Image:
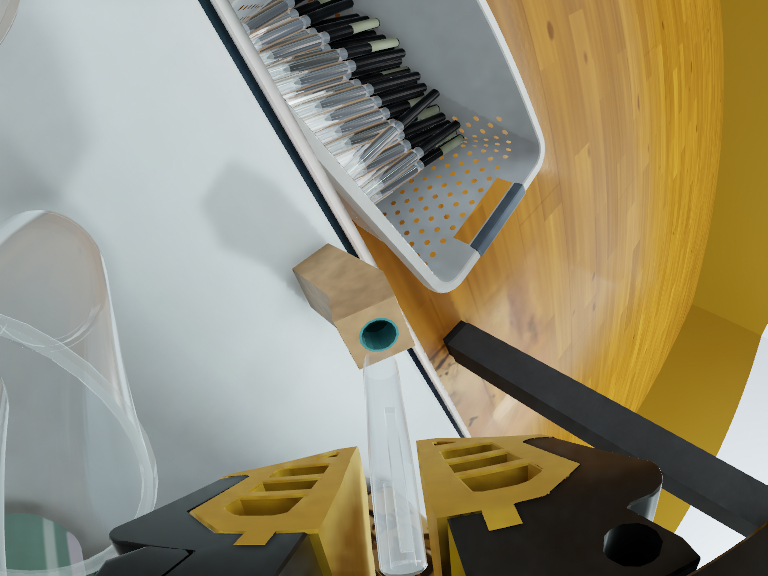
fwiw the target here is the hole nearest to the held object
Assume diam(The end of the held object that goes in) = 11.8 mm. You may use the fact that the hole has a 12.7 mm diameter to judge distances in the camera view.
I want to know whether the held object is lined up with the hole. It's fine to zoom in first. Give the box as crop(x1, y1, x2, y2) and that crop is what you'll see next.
crop(270, 240, 480, 450)
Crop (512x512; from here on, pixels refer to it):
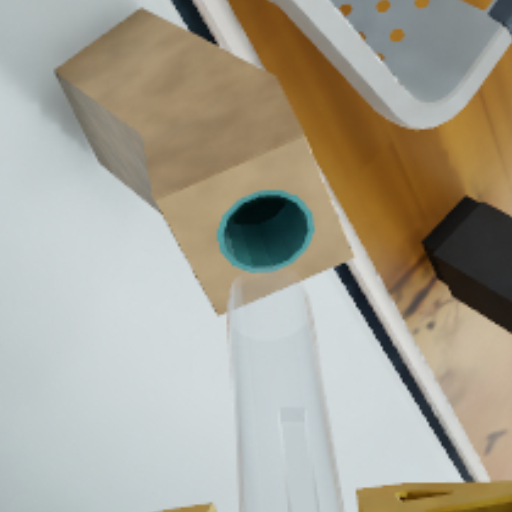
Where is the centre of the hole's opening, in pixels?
(266, 232)
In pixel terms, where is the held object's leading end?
(267, 295)
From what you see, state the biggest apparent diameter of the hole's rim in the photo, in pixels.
87
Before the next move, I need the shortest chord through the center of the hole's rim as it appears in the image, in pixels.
70
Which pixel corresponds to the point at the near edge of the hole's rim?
(254, 197)
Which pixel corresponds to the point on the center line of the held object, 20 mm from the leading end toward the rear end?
(279, 397)
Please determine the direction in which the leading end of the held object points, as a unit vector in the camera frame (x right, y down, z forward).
[-0.08, -0.48, 0.87]
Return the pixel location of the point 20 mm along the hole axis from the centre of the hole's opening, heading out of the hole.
(296, 316)
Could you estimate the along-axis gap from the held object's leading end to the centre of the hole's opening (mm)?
9.7
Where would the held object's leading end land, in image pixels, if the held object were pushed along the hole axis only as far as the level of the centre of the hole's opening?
(254, 256)
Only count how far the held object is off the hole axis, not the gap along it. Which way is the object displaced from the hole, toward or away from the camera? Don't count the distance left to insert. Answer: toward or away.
away
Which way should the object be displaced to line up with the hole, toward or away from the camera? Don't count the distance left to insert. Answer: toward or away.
toward
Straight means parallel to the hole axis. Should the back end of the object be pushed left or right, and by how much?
Right, 8°
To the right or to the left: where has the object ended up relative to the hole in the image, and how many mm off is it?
To the left, 2.7 mm
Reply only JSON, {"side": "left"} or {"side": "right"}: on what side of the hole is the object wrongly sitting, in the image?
{"side": "left"}
